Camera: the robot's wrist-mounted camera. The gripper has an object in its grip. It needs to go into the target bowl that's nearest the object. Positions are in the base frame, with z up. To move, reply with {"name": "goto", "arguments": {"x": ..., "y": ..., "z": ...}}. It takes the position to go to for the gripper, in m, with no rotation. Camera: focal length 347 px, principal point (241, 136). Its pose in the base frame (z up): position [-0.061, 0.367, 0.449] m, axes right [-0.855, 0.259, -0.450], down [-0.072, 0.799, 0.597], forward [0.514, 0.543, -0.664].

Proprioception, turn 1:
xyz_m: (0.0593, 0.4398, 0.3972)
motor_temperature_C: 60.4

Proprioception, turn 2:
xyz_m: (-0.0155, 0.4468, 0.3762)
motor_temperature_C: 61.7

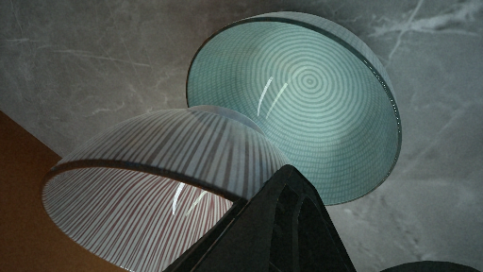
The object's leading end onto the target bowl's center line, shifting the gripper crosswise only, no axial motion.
{"name": "goto", "arguments": {"x": -0.0395, "y": 0.4507, "z": 0.3762}}
